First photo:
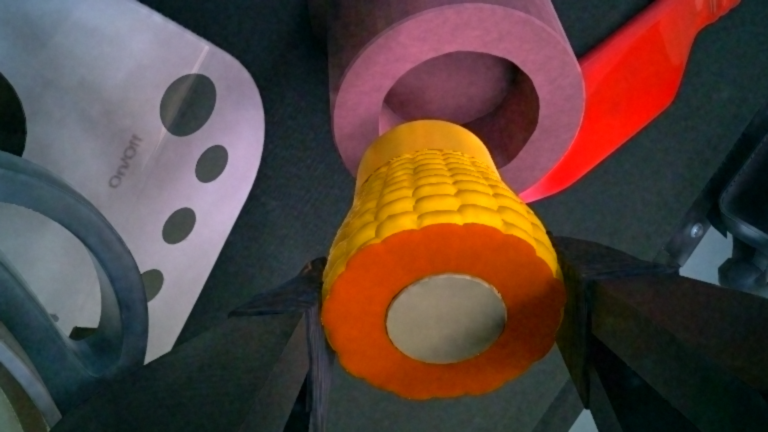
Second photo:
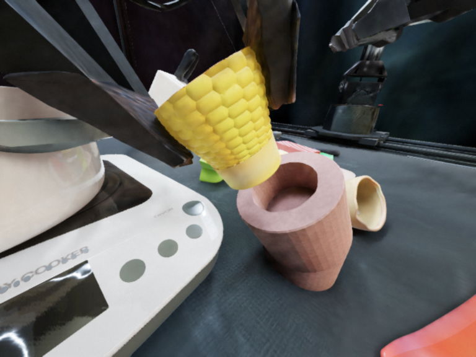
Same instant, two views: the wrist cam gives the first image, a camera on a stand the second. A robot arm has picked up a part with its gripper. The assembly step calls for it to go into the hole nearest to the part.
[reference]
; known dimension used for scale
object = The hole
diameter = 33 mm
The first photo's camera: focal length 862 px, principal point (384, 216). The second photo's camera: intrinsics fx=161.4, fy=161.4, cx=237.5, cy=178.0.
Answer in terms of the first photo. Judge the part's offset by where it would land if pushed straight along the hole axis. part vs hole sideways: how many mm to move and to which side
9 mm, right
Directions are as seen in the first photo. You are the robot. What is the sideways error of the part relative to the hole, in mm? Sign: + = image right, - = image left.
-9 mm
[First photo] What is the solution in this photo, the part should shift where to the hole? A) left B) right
B
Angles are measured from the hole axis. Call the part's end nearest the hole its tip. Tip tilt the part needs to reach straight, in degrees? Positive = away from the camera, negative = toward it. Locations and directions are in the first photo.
-6°
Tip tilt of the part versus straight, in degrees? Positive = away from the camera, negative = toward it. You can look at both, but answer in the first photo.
+6°
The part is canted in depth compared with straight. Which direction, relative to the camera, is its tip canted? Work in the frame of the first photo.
Away from the camera
